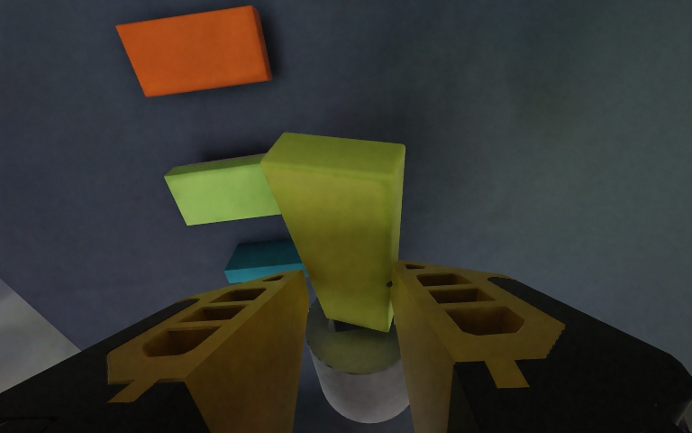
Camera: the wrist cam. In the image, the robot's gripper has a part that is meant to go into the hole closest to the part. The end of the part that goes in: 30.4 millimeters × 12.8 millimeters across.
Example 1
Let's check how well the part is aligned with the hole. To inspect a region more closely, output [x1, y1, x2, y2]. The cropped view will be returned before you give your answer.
[150, 0, 520, 370]
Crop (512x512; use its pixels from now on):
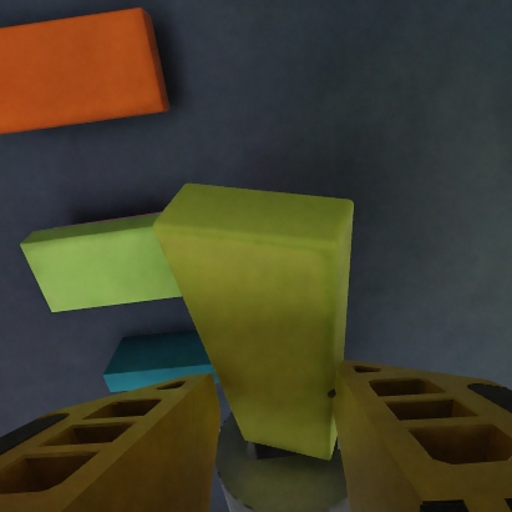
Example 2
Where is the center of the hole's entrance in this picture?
(292, 438)
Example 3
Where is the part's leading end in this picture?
(291, 434)
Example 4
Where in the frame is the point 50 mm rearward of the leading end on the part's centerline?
(277, 357)
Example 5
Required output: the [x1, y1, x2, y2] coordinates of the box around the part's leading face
[245, 408, 338, 460]
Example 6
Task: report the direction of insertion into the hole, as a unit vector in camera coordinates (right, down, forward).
[0.13, 0.85, 0.51]
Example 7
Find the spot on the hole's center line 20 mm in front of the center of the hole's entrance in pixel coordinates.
(287, 398)
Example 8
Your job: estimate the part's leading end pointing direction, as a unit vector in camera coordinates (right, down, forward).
[0.11, 0.64, 0.76]
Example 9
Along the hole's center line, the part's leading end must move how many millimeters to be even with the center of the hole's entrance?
7.4 mm
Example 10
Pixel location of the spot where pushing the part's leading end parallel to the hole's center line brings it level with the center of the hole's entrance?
(293, 448)
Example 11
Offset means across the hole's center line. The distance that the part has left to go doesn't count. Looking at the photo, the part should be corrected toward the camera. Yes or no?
No
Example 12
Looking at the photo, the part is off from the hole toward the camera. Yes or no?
Yes
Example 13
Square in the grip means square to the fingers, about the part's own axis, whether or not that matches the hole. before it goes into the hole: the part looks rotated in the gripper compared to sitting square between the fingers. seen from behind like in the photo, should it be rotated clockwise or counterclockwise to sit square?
counterclockwise
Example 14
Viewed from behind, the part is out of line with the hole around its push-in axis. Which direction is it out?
Clockwise
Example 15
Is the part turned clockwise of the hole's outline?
Yes.
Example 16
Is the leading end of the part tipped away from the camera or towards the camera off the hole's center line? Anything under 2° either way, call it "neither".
Away
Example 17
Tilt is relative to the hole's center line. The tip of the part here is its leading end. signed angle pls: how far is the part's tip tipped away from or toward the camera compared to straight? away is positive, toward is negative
+19°
